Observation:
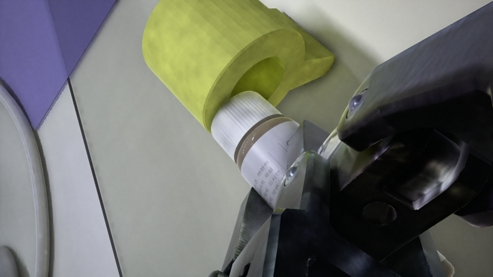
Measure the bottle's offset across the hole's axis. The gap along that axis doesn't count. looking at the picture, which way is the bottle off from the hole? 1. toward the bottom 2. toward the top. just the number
1
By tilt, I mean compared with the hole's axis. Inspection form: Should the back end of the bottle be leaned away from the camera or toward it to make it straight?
The back end should be leaned 4.5° away from the camera.
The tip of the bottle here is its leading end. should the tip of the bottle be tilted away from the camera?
no
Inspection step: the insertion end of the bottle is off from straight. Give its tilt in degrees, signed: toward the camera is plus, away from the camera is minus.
-4.5°
